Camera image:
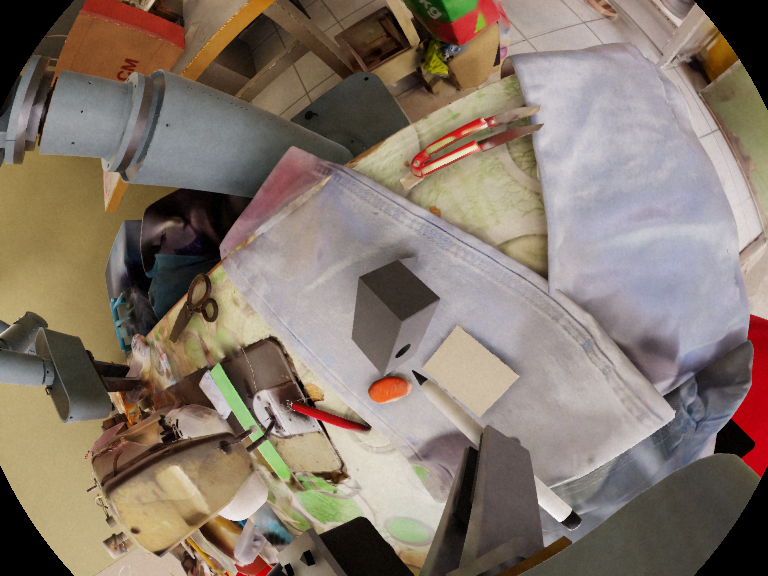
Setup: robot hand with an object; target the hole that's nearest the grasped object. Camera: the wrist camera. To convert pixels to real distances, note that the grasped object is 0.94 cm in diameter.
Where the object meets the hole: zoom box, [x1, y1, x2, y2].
[360, 320, 460, 420]
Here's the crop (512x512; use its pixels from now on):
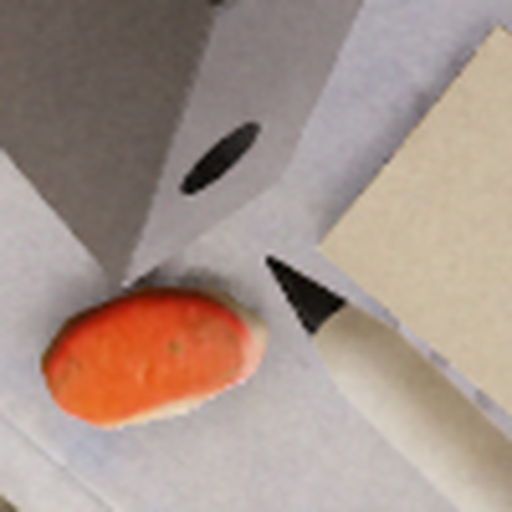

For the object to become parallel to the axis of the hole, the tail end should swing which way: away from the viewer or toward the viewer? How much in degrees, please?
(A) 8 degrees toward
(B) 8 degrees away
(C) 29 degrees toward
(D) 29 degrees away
B

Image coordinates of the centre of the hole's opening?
(220, 159)

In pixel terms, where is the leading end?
(266, 255)

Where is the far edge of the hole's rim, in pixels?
(229, 169)

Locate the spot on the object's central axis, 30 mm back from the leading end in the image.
(442, 431)

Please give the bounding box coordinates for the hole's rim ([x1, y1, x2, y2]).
[181, 121, 260, 195]

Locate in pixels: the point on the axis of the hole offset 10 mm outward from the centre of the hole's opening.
(275, 217)

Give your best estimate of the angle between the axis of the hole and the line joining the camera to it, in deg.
74 degrees

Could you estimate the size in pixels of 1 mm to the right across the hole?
8.3

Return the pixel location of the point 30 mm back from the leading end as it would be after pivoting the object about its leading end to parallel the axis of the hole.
(438, 440)

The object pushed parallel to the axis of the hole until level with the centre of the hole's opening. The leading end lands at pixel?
(196, 180)
